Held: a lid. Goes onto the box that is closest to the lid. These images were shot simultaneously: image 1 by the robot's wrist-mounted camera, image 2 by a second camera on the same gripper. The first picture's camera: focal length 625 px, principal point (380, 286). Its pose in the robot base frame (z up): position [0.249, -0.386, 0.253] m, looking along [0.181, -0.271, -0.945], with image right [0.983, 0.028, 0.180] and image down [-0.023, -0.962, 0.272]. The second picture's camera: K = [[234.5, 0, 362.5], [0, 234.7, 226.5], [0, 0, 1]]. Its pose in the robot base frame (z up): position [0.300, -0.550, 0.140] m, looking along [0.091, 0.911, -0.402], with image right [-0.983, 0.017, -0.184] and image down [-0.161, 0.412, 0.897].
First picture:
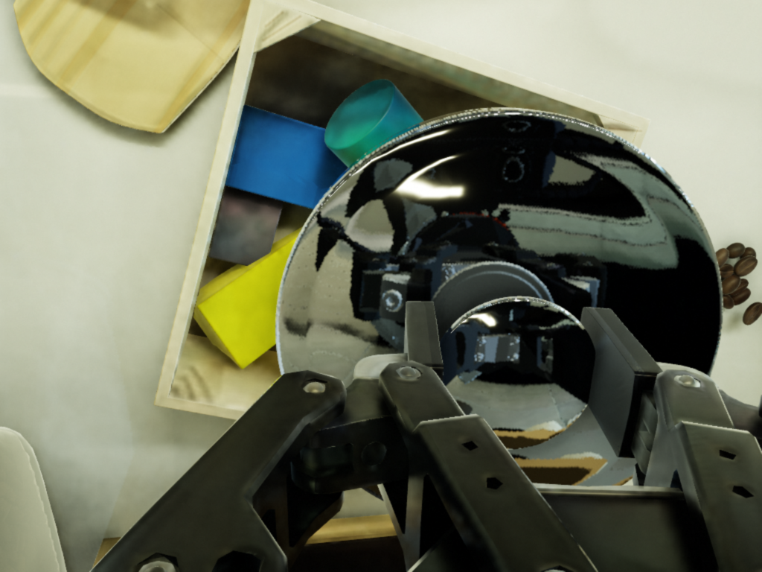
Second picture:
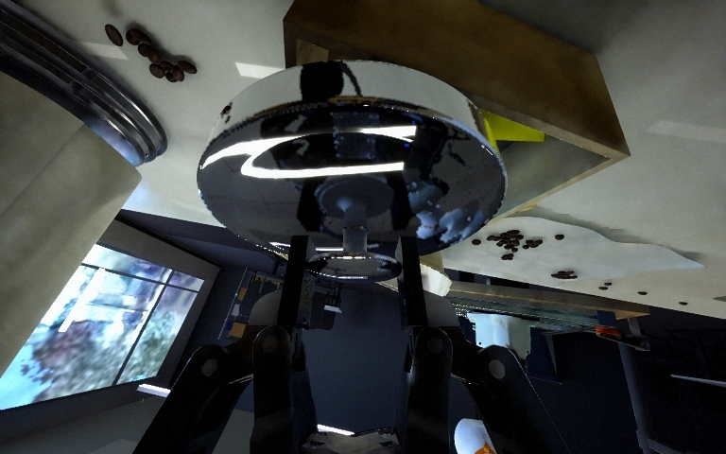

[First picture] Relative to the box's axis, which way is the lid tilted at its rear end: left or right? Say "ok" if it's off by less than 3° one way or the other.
Left
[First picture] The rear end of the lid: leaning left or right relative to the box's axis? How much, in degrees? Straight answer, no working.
Left, 11°
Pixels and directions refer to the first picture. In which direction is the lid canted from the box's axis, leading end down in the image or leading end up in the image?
Up
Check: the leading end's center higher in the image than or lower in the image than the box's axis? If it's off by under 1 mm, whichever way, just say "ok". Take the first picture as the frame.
Lower
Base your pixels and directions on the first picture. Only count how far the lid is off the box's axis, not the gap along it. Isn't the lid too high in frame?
No
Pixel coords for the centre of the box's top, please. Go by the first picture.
(405, 261)
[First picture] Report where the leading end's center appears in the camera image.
(488, 320)
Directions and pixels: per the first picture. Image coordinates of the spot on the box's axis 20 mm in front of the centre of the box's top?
(419, 277)
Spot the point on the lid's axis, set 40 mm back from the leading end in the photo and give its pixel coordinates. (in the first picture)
(513, 378)
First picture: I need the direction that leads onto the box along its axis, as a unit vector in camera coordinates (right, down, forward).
[-0.18, -0.27, 0.95]
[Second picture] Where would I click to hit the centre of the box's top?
(401, 191)
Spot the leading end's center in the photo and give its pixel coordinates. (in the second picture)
(355, 195)
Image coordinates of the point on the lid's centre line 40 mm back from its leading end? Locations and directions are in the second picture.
(354, 273)
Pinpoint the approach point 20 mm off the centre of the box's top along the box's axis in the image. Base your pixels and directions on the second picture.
(397, 221)
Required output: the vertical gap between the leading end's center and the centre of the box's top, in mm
16.6 mm
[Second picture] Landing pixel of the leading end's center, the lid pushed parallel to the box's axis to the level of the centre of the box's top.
(361, 169)
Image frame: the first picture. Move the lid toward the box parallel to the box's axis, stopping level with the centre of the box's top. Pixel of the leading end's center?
(471, 304)
